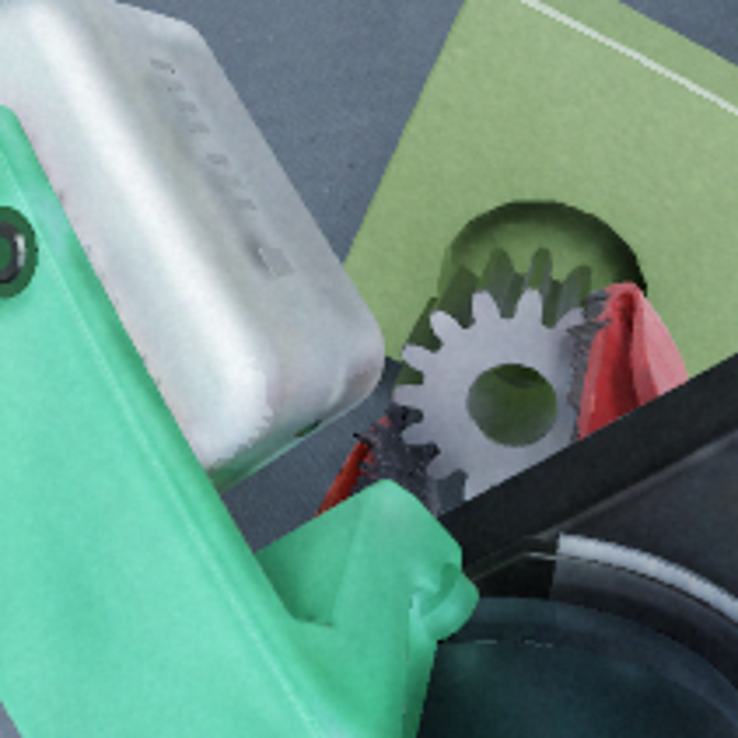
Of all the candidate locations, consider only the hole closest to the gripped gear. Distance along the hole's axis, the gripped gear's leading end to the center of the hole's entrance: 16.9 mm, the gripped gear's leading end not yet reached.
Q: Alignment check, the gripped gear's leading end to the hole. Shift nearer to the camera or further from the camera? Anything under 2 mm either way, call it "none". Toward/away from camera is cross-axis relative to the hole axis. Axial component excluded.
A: Nearer

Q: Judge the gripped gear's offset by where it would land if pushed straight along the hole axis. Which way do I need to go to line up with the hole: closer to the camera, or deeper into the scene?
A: Closer to the camera.

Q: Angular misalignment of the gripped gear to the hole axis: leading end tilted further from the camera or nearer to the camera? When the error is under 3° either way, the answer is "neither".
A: Further

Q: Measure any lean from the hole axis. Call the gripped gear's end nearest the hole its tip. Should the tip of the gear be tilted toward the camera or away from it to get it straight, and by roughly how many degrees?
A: Toward the camera, 11.9°

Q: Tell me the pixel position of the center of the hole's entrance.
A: (541, 296)

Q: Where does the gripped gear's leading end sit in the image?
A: (525, 351)

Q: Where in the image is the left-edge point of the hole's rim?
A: (438, 270)

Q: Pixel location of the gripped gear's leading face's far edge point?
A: (501, 446)

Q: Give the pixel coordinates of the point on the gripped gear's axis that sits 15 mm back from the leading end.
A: (518, 382)

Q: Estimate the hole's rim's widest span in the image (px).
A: 210

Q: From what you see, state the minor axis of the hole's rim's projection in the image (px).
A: 181

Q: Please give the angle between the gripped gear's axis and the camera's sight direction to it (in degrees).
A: 22.1

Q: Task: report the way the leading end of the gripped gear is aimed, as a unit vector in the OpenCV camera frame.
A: [0.15, -0.39, 0.91]

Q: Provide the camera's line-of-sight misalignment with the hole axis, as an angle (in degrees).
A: 30.8

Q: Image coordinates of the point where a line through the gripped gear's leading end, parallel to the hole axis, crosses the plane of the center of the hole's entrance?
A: (537, 307)

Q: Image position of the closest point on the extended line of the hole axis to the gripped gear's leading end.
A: (530, 339)
